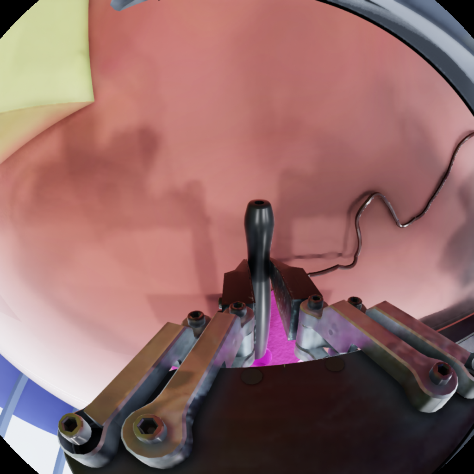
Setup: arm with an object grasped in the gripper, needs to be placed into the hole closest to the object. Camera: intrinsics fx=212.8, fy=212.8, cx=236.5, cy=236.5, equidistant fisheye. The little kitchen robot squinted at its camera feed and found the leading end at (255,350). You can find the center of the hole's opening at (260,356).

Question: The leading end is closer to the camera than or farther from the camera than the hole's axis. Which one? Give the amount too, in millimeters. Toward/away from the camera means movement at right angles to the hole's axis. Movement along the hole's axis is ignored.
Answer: 3.8 mm farther

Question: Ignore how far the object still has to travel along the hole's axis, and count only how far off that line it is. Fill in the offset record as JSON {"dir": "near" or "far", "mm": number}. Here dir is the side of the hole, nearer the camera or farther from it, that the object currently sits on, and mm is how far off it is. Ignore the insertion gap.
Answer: {"dir": "far", "mm": 3.8}
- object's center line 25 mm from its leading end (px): (255,337)
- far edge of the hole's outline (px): (260,346)
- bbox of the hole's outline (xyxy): [248, 346, 272, 366]
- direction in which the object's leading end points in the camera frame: [0.05, 0.85, 0.52]
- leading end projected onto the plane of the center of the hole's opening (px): (255,352)
